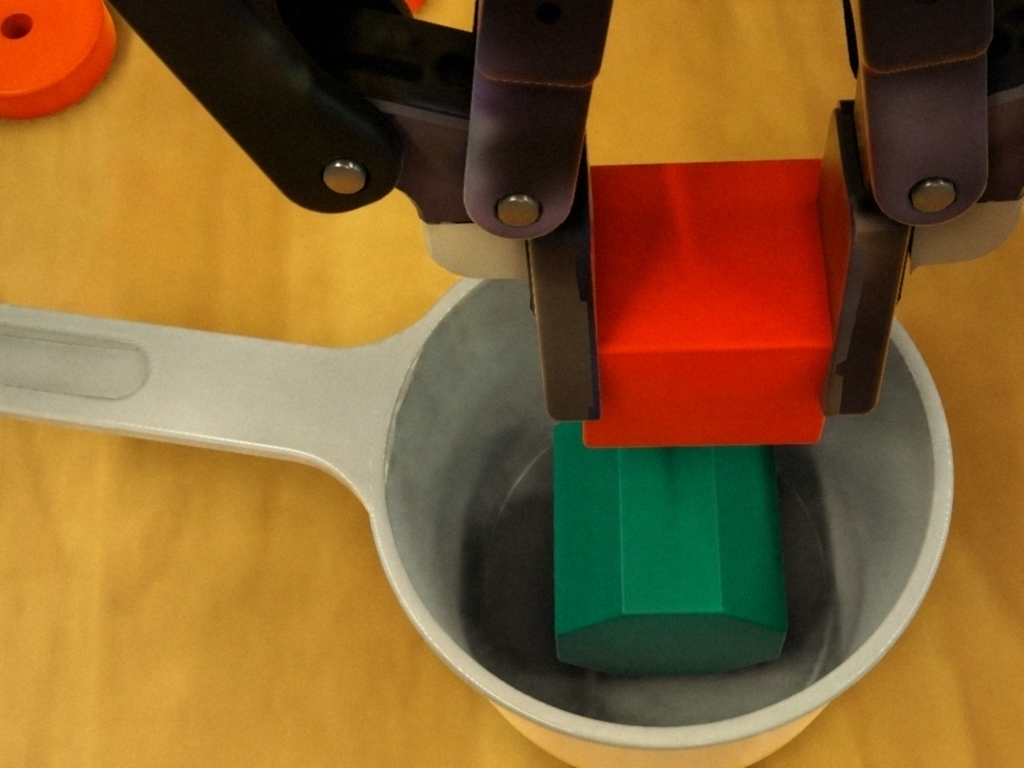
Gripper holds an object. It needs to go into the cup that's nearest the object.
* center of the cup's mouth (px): [654, 454]
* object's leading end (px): [697, 360]
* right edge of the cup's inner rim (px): [934, 461]
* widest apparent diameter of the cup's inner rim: 547 px
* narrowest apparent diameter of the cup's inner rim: 503 px
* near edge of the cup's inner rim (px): [647, 727]
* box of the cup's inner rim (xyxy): [389, 220, 932, 726]
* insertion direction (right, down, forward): [0.09, 0.43, 0.90]
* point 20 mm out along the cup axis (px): [654, 397]
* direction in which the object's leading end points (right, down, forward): [0.07, 0.43, 0.90]
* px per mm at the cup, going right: 6.8
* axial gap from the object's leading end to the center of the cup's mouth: 7.0 mm
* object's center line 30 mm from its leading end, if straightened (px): [702, 257]
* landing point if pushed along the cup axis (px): [696, 381]
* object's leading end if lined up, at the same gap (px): [654, 435]
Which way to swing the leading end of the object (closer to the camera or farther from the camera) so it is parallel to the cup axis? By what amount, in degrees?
0°
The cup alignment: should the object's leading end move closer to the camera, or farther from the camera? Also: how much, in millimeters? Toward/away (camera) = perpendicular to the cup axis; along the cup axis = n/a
closer, 12.3 mm
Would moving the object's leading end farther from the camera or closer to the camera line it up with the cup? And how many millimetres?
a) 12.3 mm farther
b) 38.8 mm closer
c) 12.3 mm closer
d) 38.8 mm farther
c
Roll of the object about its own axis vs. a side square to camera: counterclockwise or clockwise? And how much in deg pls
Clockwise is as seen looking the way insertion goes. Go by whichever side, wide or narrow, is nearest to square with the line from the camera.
counterclockwise, 7°
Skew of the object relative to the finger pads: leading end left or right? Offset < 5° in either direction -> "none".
none
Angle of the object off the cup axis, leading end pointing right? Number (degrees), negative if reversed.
-1
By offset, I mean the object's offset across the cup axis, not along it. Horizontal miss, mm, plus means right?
6.1 mm
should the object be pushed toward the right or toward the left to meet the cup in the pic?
toward the left
